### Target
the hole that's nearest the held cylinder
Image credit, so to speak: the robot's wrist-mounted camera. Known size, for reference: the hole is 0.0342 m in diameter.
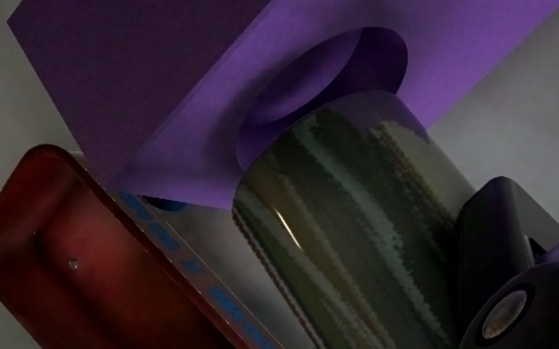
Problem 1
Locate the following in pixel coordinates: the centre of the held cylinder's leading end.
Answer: (319, 164)
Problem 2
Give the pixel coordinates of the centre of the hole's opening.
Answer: (325, 109)
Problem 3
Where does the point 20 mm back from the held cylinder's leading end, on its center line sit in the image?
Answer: (392, 263)
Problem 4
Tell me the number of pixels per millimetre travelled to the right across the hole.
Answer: 6.0
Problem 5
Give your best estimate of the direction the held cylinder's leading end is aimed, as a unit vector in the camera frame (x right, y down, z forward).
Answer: [-0.55, -0.76, 0.35]
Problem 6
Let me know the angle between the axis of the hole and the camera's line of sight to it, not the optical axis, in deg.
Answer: 61
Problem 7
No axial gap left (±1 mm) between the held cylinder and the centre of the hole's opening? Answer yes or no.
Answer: No
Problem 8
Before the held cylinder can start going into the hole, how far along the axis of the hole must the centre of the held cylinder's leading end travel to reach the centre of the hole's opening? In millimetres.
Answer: 9.4 mm
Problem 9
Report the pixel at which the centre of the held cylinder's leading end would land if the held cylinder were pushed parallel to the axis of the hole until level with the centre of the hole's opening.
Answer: (288, 123)
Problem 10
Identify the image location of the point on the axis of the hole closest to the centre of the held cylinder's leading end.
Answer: (356, 149)
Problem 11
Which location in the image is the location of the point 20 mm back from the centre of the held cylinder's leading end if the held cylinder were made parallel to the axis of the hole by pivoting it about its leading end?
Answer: (392, 262)
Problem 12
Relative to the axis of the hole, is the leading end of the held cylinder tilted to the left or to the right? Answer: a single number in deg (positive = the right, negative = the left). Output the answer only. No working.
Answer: 0
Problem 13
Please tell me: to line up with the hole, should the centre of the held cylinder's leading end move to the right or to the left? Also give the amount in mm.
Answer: 6.2 mm right
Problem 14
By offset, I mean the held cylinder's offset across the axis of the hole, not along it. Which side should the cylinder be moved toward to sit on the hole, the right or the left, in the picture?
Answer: right
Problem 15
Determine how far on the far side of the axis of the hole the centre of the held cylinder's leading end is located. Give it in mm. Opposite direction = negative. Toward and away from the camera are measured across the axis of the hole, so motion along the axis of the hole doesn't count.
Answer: -3.9
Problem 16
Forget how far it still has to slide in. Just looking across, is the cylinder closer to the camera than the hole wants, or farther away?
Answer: closer
